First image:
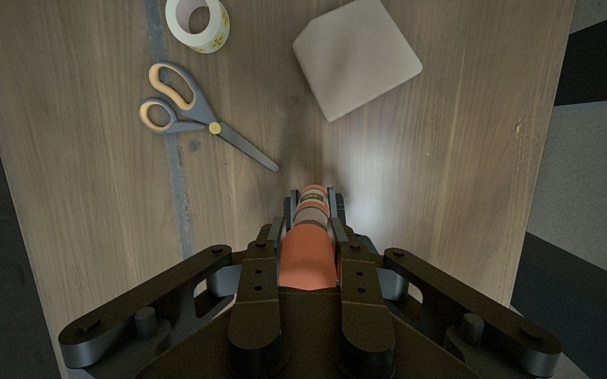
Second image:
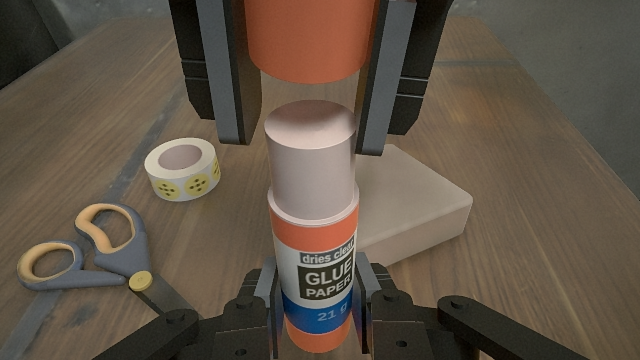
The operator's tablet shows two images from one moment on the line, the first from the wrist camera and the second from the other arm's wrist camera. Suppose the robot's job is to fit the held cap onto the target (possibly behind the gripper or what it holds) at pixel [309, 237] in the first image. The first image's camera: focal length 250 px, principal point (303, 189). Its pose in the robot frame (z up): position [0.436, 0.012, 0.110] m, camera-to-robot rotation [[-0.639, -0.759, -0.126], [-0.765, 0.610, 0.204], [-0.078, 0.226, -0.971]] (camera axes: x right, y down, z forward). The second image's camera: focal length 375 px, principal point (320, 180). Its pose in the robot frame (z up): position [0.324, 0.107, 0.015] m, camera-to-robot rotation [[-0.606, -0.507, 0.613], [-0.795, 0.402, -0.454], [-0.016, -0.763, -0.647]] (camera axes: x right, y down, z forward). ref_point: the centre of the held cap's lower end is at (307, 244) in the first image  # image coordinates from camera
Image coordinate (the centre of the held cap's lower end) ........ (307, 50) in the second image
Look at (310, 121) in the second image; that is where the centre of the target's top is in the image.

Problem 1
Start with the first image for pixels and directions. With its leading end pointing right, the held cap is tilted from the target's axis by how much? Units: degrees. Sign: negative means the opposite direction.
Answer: -5
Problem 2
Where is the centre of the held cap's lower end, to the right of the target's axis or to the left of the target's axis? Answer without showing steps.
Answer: left
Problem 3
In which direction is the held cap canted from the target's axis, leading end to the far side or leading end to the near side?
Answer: near side
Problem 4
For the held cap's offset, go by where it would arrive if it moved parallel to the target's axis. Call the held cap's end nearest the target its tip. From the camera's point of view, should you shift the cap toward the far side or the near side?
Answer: The far side
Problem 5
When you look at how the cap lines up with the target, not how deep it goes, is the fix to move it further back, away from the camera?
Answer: Yes
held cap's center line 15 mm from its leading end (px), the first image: (307, 261)
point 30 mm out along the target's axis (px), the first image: (306, 261)
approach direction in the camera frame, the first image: [0.08, -0.23, 0.97]
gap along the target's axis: 17 mm
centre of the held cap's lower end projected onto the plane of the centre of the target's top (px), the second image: (310, 115)
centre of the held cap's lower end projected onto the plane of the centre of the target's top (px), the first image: (308, 232)
